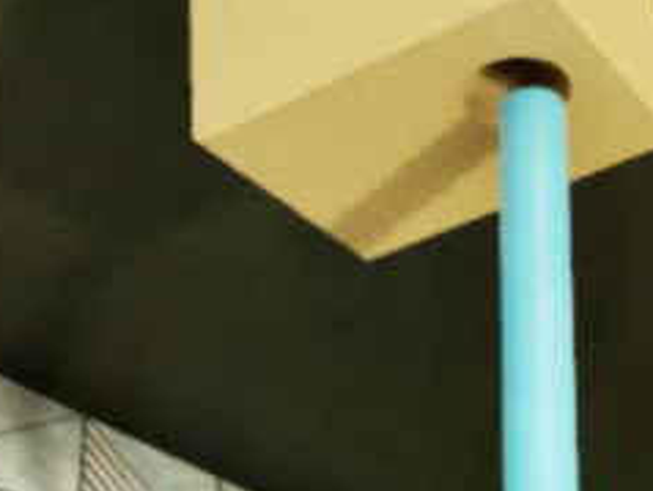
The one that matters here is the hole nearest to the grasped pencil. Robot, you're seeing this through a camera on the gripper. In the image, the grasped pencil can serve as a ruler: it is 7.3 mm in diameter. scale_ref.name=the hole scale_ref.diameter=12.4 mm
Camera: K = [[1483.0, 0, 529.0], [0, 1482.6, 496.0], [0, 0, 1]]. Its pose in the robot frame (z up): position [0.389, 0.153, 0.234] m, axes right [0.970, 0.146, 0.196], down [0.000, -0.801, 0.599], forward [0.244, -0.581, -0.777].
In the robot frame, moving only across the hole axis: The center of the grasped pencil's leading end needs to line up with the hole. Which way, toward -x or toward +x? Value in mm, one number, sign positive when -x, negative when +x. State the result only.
+1.7
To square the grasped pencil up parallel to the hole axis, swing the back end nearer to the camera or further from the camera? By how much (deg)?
Nearer, 1°
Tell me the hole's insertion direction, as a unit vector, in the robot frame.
[0.00, 0.52, -0.85]
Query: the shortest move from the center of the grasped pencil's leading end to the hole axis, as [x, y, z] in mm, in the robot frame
[-1.7, -0.5, -0.3]
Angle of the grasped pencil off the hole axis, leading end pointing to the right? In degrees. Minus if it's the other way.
+4
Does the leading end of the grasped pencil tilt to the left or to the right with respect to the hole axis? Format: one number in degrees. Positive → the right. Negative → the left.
+4
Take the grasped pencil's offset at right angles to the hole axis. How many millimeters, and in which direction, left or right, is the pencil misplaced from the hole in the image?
1.8 mm, right
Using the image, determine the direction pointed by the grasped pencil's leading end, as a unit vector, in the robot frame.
[0.07, 0.55, -0.83]
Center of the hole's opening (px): (515, 93)
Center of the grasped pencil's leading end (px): (532, 102)
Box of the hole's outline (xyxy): [458, 57, 571, 127]
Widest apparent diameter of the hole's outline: 113 px
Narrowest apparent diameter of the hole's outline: 69 px
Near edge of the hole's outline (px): (510, 57)
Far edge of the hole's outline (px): (518, 127)
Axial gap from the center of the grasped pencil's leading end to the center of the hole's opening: 1.4 mm
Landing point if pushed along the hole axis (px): (531, 91)
